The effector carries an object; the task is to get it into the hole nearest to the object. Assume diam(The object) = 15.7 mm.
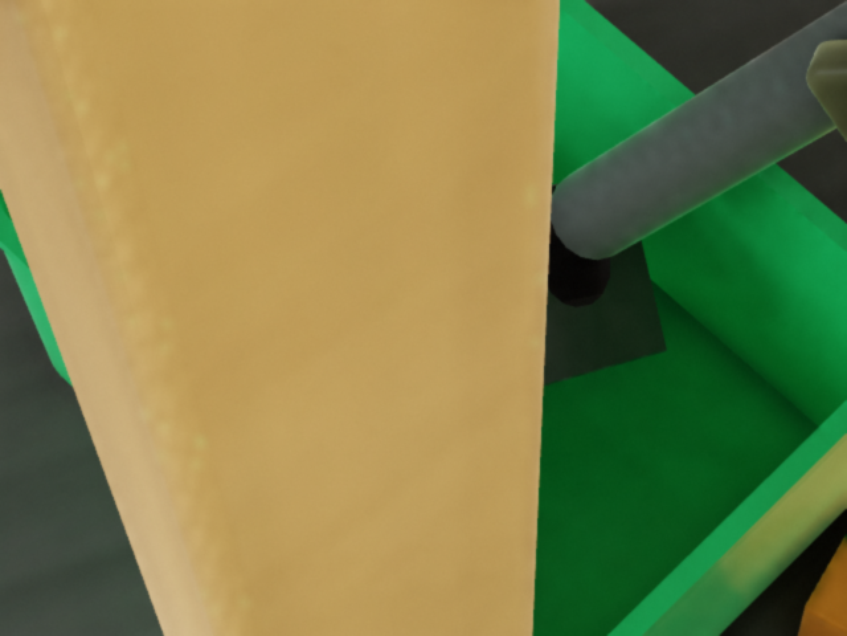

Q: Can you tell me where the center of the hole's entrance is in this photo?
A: (574, 258)
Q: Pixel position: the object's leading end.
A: (585, 218)
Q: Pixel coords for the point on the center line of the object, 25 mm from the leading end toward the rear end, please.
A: (659, 174)
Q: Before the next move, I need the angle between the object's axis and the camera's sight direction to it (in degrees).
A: 35
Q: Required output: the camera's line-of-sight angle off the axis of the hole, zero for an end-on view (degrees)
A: 43
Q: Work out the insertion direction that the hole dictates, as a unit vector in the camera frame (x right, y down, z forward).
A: [-0.63, 0.13, 0.76]
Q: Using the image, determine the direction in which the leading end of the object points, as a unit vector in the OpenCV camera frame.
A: [-0.46, 0.27, 0.85]
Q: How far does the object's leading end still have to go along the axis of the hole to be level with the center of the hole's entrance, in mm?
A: 5.8 mm
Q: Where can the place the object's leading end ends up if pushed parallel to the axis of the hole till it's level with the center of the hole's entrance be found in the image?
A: (563, 223)
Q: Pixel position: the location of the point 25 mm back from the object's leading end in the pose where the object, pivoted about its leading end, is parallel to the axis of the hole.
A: (685, 196)
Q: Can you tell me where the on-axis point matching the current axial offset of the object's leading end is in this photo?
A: (596, 253)
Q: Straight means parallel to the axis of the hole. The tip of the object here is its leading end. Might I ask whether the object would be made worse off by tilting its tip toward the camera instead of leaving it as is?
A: No
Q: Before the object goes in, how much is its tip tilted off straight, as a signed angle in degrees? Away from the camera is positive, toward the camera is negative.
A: +9°
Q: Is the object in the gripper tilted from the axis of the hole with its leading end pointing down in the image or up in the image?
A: Down
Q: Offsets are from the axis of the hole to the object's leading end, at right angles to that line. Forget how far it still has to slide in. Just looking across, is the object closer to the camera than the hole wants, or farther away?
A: closer
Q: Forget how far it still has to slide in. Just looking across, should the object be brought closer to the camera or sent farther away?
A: farther away
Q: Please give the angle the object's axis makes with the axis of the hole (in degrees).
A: 14
